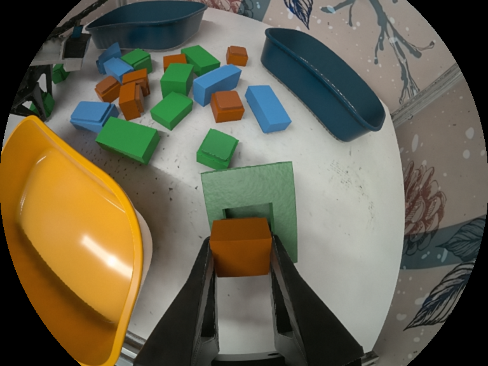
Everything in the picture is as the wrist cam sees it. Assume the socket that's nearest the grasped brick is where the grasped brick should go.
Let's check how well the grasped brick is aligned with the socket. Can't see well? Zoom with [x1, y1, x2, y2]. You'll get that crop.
[150, 190, 290, 330]
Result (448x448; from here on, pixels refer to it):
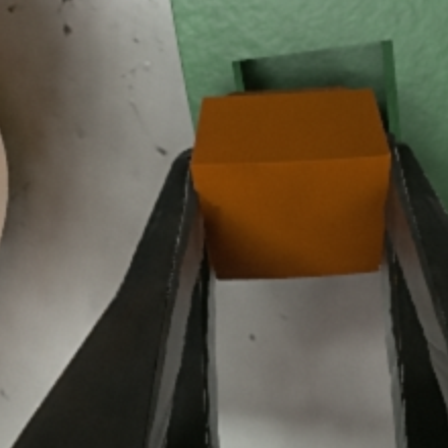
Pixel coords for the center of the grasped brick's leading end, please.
[290, 140]
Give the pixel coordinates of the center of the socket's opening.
[322, 125]
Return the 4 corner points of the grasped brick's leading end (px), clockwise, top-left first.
[219, 91], [355, 84], [352, 180], [233, 187]
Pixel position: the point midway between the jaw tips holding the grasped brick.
[291, 166]
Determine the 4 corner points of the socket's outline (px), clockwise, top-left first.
[231, 61], [392, 39], [404, 180], [256, 202]
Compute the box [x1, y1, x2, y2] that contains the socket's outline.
[231, 39, 404, 202]
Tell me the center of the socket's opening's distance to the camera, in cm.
11.8 cm
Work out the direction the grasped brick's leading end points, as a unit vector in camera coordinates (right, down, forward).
[-0.05, -0.39, 0.92]
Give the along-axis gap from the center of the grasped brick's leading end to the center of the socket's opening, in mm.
4.4 mm
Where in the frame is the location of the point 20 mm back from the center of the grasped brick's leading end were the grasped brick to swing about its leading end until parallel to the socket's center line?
[292, 185]
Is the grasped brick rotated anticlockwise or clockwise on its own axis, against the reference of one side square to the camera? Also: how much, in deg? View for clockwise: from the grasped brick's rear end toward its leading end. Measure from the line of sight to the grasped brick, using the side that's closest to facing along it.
Anticlockwise, 0.5 degrees
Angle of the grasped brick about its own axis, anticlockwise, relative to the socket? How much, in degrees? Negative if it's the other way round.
-4.7
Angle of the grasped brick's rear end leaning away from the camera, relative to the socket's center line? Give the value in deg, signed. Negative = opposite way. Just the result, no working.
16.5
